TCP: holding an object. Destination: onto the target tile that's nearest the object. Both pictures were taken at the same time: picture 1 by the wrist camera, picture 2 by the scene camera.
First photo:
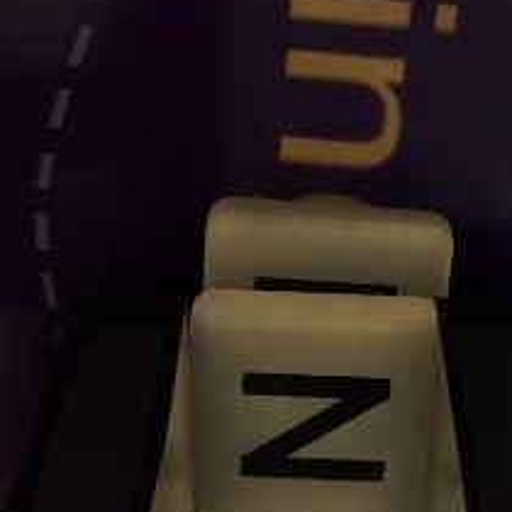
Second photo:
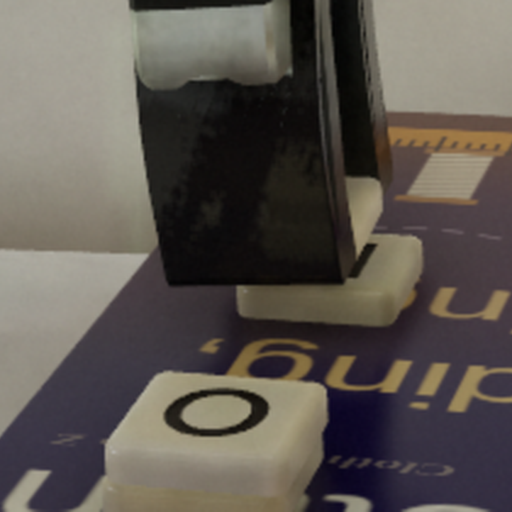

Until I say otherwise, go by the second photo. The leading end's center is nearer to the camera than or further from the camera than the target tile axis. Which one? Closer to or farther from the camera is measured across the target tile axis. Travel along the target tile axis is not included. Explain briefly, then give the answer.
The second photo: leading end at (292, 234), target tile at (330, 258)
The first photo: leading end at (314, 404), target tile at (322, 335)
Let g be the gap along the axis, d the offset away from the second photo's camera, and s the offset to the right in the second photo
s ≈ -4.5 mm
In the second photo it looks 3.1 mm out along the axis: 0.93 g + 0.38 d = 3.1
In the first photo it looks -0.7 mm across the axis (right is positive): -0.98 d - 0.17 s = -0.7
Solving: g = 2.7 mm, d = 1.5 mm
Answer: further

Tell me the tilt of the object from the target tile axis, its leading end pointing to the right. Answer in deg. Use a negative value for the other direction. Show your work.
Leading end at (292, 234)
10 mm back along its center line: (288, 156)
If it were straight, that would be at (288, 156)
The difference has a component of 0.7 px to the left
At about 8.35 px/mm, that's 0.7 / 8.35 = 0.1 mm
Its back end leans asin(0.1 / 10) = 1° that way, so its leading end points to the right
Answer: +1

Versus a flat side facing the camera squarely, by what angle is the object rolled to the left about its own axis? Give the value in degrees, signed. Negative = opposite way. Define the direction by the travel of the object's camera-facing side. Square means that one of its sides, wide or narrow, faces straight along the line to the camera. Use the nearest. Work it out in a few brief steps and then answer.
Across its leading end, its midline runs from (215, 231) to (370, 237)
Square to the camera, that would run from (212, 238) to (371, 230)
So it's rolled about 14° to the left
Answer: +14

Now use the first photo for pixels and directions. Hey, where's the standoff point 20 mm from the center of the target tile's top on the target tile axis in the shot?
(323, 451)

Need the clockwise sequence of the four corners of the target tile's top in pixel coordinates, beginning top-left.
(204, 210), (458, 228), (430, 451), (195, 435)

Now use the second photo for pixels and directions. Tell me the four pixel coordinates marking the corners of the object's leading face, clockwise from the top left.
(233, 203), (385, 208), (354, 267), (195, 261)

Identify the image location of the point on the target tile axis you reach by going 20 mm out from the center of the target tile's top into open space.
(324, 102)

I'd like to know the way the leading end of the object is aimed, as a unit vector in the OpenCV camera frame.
[0.05, 0.94, 0.34]

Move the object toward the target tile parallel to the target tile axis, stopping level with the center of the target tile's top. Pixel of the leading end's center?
(293, 255)

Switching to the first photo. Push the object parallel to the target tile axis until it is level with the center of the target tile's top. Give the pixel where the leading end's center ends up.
(314, 389)

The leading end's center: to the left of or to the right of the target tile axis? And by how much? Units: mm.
left, 0.7 mm

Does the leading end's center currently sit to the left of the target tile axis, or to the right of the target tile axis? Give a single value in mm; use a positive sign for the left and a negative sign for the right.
+0.7
